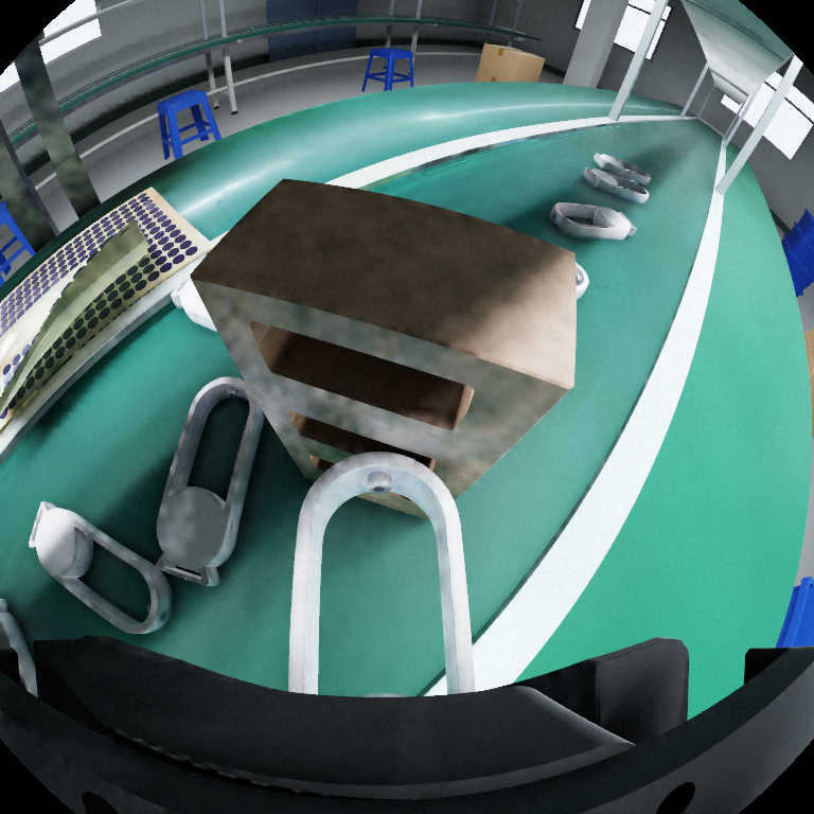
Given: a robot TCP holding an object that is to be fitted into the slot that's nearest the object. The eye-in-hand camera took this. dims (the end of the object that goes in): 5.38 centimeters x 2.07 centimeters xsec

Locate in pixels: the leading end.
[379, 462]

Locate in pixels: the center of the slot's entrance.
[360, 446]

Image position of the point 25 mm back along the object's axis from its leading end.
[379, 525]

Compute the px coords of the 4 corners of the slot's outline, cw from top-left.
[285, 409], [438, 460], [428, 478], [297, 434]

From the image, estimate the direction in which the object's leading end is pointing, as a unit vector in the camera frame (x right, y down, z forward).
[-0.04, -0.79, 0.62]

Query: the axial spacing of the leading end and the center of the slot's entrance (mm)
3.7

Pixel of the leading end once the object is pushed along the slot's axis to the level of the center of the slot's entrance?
[382, 453]

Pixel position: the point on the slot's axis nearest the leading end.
[356, 455]

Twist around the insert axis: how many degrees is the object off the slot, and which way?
4°, counterclockwise

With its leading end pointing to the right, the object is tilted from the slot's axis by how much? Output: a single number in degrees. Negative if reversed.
-16

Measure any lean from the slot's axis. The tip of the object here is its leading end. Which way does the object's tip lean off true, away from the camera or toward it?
Away

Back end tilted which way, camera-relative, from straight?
Toward the camera.

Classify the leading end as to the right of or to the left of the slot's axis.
Right
